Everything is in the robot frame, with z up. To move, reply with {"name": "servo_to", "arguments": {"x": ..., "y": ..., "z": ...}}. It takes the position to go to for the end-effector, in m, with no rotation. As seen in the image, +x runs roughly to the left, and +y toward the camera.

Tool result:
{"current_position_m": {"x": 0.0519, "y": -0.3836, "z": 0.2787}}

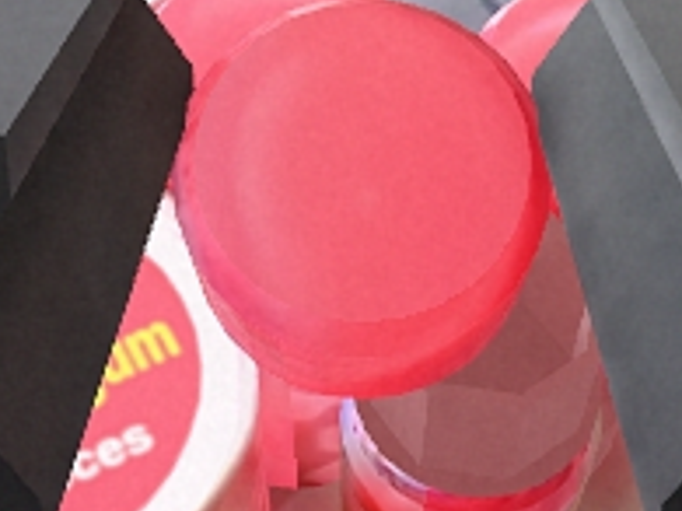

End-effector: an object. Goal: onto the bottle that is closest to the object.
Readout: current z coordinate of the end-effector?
0.2787 m

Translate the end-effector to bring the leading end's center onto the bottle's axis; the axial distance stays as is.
{"name": "servo_to", "arguments": {"x": 0.0399, "y": -0.3877, "z": 0.2787}}

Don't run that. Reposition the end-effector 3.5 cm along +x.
{"name": "servo_to", "arguments": {"x": 0.0869, "y": -0.3836, "z": 0.2787}}
